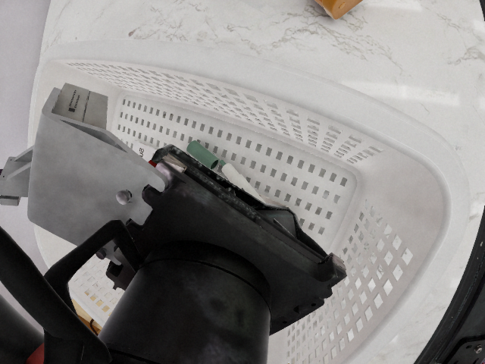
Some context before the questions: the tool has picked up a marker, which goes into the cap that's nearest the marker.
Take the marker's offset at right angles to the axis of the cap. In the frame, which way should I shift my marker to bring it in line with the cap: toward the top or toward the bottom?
bottom
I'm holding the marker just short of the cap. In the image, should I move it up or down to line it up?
down
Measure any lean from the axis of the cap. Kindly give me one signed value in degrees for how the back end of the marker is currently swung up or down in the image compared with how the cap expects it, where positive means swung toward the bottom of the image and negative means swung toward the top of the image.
+11°
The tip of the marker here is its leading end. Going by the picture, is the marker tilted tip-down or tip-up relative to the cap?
tip-up
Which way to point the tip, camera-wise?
Toward the camera.
